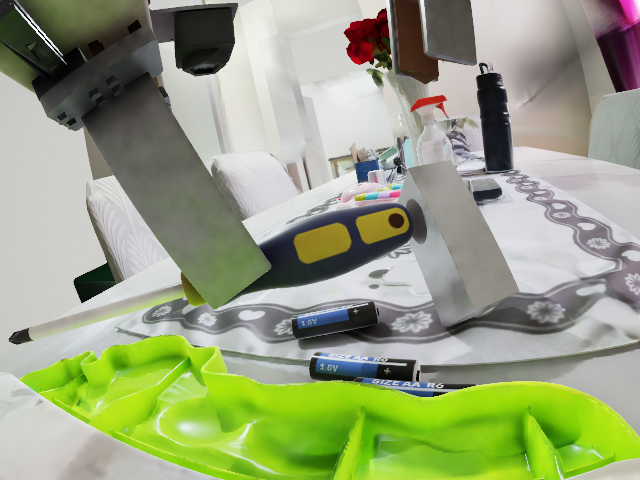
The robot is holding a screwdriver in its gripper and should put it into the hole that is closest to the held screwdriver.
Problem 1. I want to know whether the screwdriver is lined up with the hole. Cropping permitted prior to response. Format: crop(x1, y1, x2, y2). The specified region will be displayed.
crop(270, 130, 530, 390)
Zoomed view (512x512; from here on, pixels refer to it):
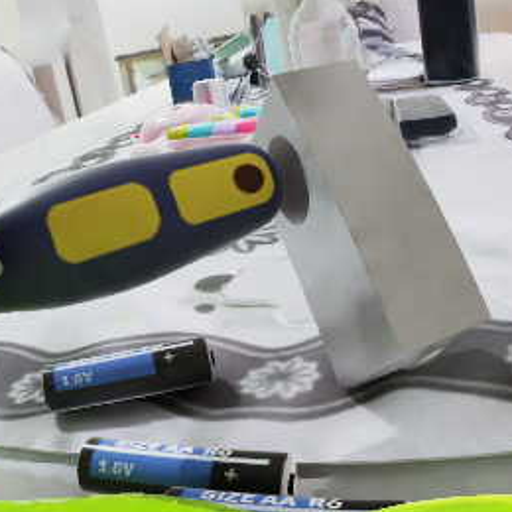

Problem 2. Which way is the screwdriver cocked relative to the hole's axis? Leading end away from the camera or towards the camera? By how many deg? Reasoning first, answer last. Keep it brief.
If it were straight, the screwdriver would be seen about 69° from end-on
It's seen about 56° from end-on
Its tail end leans 69 - 56 = 13° towards the camera, so its leading end points away from the camera
Answer: away, 13°

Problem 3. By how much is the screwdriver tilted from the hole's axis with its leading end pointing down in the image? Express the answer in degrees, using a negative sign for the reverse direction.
-2

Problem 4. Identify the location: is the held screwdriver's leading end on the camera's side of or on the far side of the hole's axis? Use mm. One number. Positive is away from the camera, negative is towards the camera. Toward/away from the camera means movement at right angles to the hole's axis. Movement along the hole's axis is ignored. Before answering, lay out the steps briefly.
Leading end at [262, 180], hole at [287, 180]
Gap along the axis ≈ 9.0 mm
Pushed straight in, it lands at [293, 173]
Its miss has a component of 7.5 px towards the camera
Scale that way ≈ 1.49 px/mm
Offset = 7.5 / 1.49 = 5.0 mm
Answer: -5.0
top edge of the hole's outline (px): [275, 135]
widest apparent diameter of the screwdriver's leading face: 77 px
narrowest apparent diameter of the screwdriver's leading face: 43 px
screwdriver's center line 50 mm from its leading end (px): [84, 236]
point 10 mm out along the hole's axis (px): [254, 189]
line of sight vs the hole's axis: 67°
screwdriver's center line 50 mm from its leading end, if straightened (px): [73, 229]
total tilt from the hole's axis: 14°
